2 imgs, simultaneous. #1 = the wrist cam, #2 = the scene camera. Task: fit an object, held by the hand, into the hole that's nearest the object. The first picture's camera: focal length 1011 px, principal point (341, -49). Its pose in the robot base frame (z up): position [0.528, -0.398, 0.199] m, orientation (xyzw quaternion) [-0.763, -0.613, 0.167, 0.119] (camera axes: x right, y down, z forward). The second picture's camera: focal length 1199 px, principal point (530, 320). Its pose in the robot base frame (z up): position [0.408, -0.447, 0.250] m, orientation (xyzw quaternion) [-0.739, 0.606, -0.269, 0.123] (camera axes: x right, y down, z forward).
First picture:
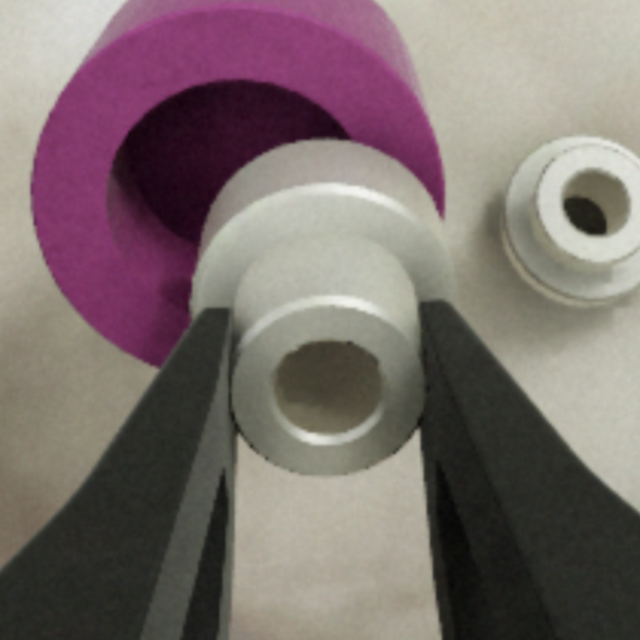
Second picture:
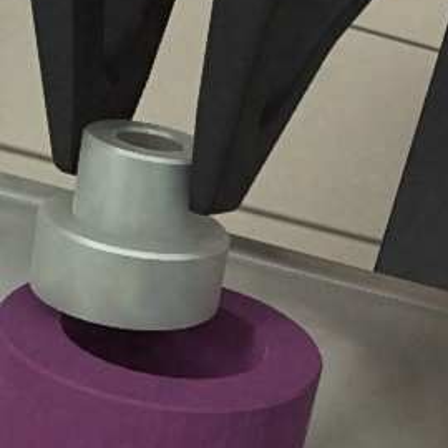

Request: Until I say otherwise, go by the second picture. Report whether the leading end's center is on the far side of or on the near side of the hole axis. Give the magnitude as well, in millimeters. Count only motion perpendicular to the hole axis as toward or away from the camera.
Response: far side, 8.9 mm

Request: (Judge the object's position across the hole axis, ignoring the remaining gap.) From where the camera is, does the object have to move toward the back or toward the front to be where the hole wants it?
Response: front

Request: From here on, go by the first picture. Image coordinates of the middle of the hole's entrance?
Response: (238, 204)

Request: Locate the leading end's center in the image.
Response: (323, 252)

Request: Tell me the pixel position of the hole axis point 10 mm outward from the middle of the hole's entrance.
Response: (232, 246)

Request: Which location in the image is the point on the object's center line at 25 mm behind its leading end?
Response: (328, 385)

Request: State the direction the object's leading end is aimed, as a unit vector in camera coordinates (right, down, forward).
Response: [-0.04, -0.22, 0.97]

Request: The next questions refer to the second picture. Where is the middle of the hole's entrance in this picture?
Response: (167, 332)

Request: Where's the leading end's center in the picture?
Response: (126, 291)

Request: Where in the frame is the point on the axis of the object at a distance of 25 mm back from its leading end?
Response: (149, 145)

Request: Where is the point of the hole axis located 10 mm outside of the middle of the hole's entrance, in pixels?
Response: (177, 274)

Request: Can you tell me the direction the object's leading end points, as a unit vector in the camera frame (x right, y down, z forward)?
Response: [-0.26, 0.90, 0.34]

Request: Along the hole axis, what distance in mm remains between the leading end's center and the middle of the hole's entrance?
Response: 2.0 mm

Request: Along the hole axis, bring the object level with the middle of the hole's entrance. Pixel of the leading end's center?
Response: (124, 302)

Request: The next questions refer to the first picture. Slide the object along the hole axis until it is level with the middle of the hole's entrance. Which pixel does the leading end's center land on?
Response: (323, 244)

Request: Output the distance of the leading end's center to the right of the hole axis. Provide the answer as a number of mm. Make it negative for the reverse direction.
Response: 10.5
